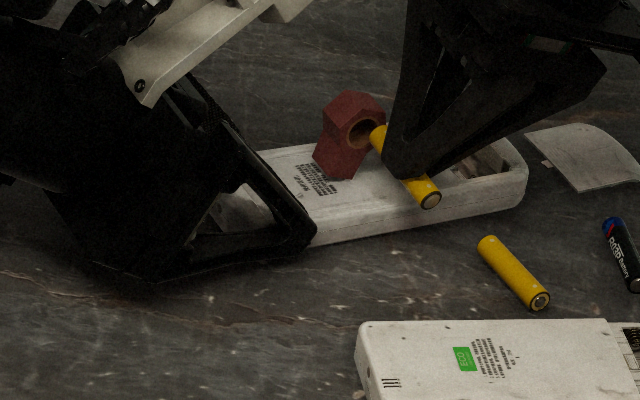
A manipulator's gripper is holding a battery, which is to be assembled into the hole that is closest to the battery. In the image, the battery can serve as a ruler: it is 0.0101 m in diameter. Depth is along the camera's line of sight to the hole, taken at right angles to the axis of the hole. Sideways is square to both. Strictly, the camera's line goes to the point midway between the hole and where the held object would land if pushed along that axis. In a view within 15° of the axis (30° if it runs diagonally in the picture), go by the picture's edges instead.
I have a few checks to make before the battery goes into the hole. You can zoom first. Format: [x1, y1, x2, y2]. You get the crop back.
[330, 90, 440, 200]
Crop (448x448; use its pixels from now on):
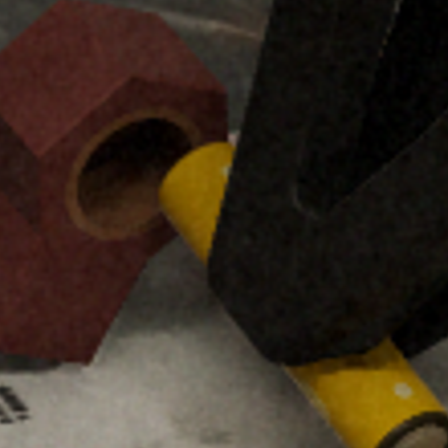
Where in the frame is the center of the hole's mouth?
(134,173)
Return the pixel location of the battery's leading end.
(193,170)
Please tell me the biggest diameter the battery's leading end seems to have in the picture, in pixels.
99 px
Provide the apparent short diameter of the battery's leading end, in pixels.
55 px
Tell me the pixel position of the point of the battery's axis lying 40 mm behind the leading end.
(399,433)
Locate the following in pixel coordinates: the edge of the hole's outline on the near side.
(103,139)
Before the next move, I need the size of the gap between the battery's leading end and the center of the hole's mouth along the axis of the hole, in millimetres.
3.1 mm
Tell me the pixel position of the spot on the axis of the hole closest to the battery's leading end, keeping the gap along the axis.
(149,190)
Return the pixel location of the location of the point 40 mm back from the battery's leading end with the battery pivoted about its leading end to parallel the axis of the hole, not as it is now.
(384,385)
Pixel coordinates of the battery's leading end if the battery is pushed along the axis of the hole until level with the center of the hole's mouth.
(178,154)
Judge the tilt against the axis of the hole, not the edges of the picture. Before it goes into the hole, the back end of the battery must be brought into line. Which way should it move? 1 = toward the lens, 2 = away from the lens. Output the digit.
1
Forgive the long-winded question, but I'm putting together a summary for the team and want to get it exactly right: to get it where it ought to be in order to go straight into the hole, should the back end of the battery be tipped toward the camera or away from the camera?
Toward
